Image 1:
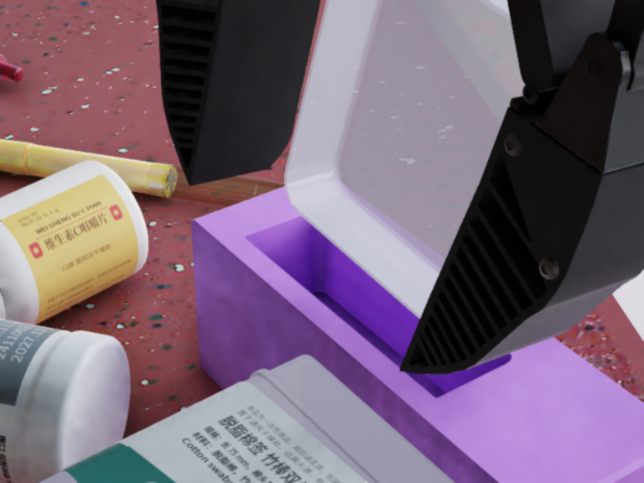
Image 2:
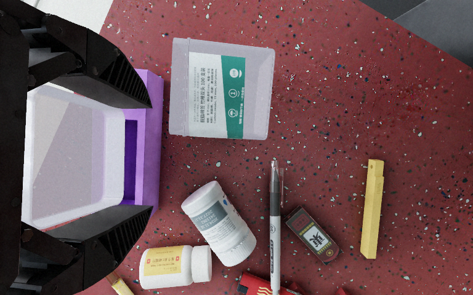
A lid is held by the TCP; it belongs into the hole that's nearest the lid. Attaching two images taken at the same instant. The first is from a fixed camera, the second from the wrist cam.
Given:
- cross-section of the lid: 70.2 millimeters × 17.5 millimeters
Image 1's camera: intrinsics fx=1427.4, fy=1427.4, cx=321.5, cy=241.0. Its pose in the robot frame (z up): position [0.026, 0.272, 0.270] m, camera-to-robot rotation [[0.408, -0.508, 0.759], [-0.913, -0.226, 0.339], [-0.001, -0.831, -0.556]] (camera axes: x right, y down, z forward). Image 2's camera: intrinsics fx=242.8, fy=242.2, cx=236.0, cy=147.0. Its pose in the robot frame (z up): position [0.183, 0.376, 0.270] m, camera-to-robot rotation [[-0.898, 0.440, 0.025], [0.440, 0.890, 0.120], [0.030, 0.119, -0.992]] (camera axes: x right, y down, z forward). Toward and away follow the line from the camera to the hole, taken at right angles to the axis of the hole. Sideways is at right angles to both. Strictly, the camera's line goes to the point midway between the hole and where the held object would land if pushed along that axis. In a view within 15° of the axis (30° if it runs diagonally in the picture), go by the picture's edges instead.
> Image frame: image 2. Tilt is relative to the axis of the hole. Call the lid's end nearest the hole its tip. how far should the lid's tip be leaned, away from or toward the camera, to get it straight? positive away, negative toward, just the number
+5.3°
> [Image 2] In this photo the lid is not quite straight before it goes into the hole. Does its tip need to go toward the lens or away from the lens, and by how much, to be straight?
Away from the lens, 5.3°
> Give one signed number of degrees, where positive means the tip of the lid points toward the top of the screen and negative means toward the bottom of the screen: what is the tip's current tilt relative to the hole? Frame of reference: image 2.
-11.5
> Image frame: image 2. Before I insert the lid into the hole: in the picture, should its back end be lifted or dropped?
Dropped
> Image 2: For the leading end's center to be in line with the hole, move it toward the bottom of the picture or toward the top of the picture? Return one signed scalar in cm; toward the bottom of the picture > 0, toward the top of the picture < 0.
+0.90
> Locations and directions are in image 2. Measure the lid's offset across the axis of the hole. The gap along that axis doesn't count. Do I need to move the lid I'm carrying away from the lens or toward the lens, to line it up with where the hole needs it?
I need to move it away from the lens.
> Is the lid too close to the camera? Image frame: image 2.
Yes.
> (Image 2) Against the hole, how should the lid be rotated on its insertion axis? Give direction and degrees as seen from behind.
Clockwise 5.0°
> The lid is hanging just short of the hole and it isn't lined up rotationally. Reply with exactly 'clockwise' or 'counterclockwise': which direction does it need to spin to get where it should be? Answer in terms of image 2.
clockwise
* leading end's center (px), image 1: (402, 271)
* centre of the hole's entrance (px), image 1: (372, 294)
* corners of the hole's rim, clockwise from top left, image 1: (244, 237), (320, 208), (517, 359), (436, 398)
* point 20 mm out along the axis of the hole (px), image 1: (374, 223)
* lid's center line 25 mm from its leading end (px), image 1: (430, 179)
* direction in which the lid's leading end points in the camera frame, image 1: [-0.22, 0.80, 0.56]
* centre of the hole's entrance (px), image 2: (121, 165)
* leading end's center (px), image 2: (114, 156)
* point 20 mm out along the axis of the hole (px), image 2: (109, 171)
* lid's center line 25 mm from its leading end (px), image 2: (90, 156)
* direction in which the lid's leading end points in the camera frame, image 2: [0.13, 0.04, 0.99]
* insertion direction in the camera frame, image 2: [-0.03, -0.12, 0.99]
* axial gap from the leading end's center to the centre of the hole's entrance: 1.19 cm
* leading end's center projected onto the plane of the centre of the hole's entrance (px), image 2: (121, 153)
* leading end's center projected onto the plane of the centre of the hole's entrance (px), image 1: (400, 313)
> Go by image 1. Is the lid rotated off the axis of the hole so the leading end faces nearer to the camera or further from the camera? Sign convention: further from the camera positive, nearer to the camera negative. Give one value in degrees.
+0.3
